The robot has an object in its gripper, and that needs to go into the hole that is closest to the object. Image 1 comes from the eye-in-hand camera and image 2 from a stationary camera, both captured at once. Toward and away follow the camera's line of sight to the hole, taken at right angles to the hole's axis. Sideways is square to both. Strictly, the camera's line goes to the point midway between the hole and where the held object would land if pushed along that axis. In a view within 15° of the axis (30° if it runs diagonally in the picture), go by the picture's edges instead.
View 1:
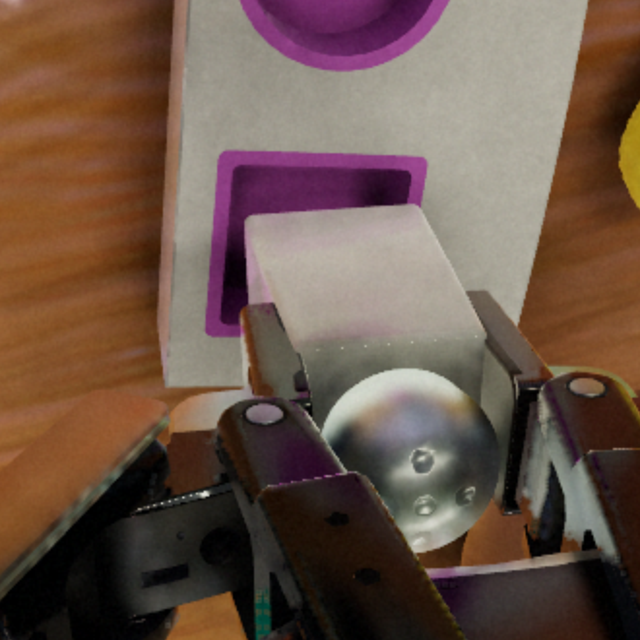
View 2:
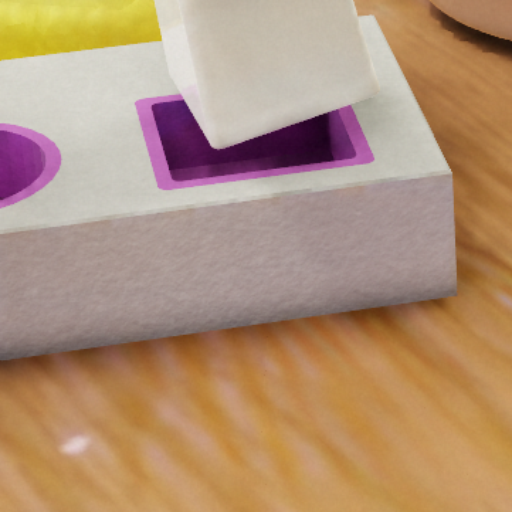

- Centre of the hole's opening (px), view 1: (314, 249)
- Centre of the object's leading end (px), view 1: (334, 291)
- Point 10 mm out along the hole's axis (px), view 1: (324, 273)
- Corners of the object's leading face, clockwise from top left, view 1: (243, 214), (419, 202), (418, 363), (251, 377)
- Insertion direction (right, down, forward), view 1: [-0.08, -0.50, 0.86]
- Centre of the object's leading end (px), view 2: (273, 84)
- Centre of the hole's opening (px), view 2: (251, 130)
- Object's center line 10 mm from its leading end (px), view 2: (262, 41)
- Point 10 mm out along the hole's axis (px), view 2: (247, 84)
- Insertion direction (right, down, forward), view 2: [0.04, 0.86, 0.51]
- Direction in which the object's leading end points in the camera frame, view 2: [0.18, 0.79, 0.59]
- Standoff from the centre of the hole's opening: 0.0076 m
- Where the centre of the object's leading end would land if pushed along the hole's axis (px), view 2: (276, 119)
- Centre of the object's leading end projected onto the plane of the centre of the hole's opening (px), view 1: (326, 273)
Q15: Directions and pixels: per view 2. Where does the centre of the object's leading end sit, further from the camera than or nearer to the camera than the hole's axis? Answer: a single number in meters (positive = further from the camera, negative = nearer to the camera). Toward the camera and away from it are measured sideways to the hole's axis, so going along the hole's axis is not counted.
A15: 0.0040
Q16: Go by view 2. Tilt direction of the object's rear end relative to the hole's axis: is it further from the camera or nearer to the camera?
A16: Nearer
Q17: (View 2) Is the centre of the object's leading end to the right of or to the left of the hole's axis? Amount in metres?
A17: Right, 0.0051 m
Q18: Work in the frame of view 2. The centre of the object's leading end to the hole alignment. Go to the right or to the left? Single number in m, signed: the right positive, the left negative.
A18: -0.0051
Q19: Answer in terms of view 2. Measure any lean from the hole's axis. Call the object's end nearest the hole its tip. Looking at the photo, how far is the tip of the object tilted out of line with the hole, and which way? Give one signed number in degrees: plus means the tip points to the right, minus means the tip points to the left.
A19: 9°
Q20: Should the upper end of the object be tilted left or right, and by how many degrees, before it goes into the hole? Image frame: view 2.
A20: Right, 9 degrees
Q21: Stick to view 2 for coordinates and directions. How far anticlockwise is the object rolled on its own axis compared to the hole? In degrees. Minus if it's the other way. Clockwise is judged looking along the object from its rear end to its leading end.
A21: 7
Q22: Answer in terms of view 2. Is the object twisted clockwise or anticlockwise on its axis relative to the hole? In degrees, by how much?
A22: Anticlockwise, 7°
